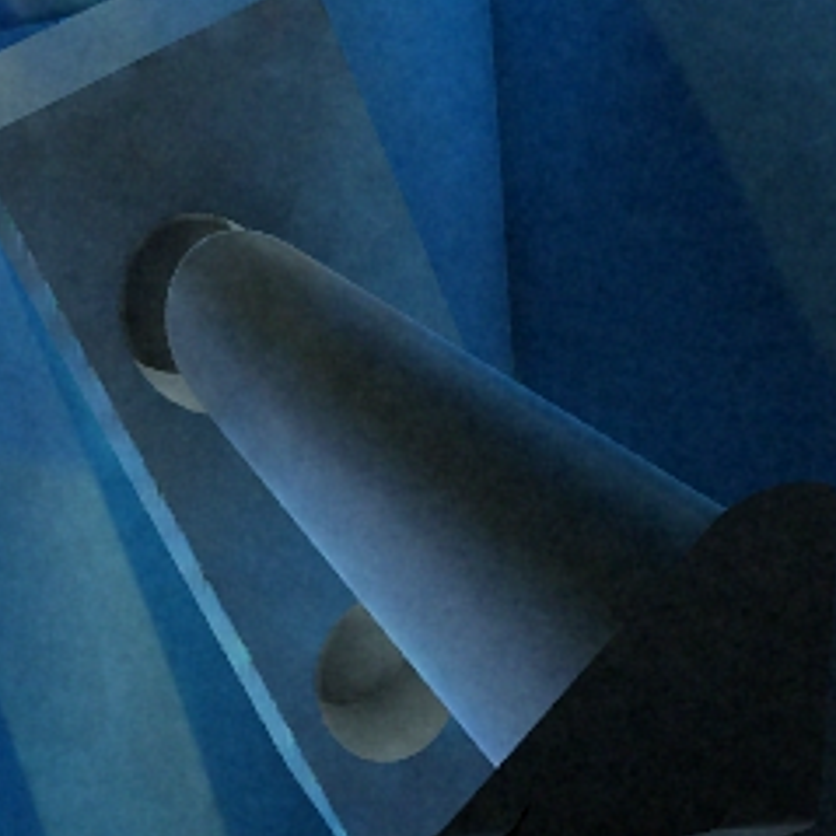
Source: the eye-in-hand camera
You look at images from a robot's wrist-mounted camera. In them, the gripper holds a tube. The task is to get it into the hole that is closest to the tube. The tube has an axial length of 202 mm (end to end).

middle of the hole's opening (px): [209, 315]
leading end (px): [260, 336]
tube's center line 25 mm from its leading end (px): [308, 379]
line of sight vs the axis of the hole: 27°
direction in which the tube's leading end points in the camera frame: [-0.42, -0.07, 0.90]
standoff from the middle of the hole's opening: 16 mm
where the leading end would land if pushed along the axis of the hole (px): [221, 303]
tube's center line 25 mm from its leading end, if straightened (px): [332, 397]

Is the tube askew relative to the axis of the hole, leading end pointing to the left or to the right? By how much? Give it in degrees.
right, 7°

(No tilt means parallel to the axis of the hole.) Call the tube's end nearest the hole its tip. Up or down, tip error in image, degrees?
Down 7°

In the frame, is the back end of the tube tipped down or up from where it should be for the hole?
up

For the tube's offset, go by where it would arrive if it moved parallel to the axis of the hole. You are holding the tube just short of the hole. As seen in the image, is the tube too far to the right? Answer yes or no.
Yes

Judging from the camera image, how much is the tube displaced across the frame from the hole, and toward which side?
2 mm toward the right
